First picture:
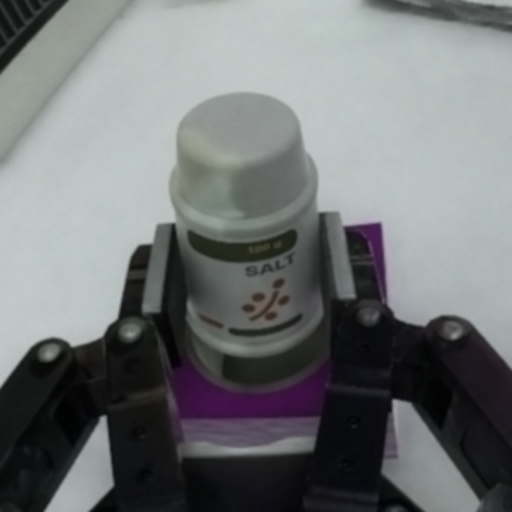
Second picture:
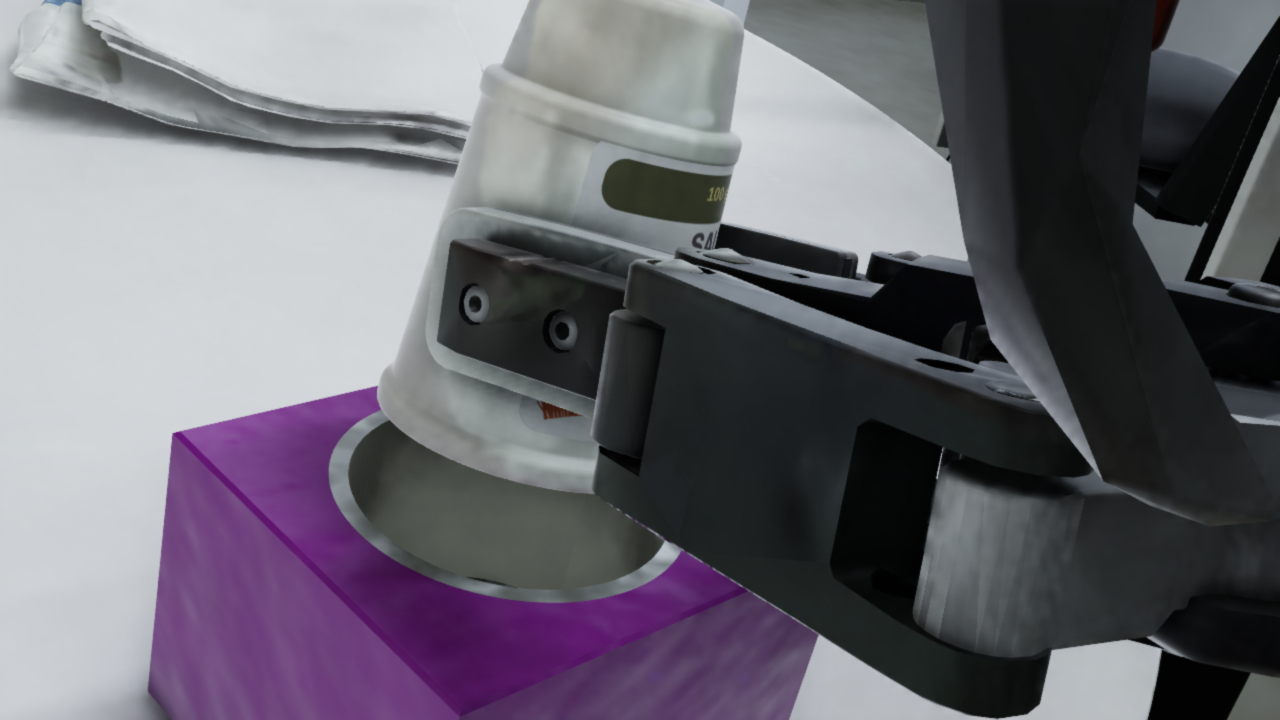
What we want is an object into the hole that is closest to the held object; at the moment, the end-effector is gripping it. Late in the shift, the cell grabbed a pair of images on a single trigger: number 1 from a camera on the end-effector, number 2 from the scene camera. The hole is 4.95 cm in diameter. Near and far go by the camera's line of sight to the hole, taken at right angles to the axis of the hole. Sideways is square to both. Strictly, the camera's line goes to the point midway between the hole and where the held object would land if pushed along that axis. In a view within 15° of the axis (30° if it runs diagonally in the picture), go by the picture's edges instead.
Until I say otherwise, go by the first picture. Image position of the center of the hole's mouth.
[262, 315]
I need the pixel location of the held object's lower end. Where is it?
[255, 299]
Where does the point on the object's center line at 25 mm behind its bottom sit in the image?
[250, 244]
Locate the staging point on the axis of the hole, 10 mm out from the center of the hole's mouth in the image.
[254, 299]
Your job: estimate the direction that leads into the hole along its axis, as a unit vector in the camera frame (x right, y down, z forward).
[0.27, 0.63, 0.73]
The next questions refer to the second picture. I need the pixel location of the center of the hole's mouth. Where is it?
[511, 489]
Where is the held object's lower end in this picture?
[522, 434]
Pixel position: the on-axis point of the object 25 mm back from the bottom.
[563, 276]
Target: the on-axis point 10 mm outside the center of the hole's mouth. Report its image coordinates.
[523, 434]
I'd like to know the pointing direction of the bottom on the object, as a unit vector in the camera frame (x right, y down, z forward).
[-0.26, 0.93, 0.24]
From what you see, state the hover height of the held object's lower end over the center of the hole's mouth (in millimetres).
9.7 mm
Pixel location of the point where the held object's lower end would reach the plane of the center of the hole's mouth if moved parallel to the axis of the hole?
[510, 487]
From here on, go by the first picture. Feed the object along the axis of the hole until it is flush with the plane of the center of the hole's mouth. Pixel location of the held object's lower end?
[262, 314]
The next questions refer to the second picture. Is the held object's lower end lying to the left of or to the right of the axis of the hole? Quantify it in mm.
Left, 0.2 mm
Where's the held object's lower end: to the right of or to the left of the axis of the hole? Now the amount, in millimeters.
Left, 0.2 mm
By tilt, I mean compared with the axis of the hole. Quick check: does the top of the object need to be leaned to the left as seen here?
Yes.
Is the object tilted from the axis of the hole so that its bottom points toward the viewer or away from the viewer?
Toward
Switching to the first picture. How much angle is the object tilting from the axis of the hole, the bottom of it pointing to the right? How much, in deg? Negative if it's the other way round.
-12
